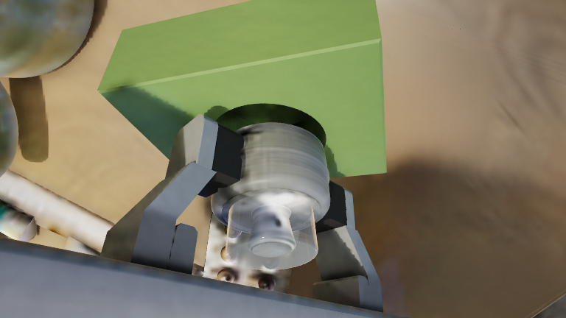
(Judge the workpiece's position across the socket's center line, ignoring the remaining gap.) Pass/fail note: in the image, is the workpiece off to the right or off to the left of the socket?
Off to the right
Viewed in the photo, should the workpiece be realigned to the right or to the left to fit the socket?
Left
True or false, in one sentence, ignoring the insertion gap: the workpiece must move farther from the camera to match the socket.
False, it must not move farther from the camera.
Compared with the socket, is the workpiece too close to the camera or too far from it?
Too far
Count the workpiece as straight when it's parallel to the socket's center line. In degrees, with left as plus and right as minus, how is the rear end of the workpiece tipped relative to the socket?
-4°
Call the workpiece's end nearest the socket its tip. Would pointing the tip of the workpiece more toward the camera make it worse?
No
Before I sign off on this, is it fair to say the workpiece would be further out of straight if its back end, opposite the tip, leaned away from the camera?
No
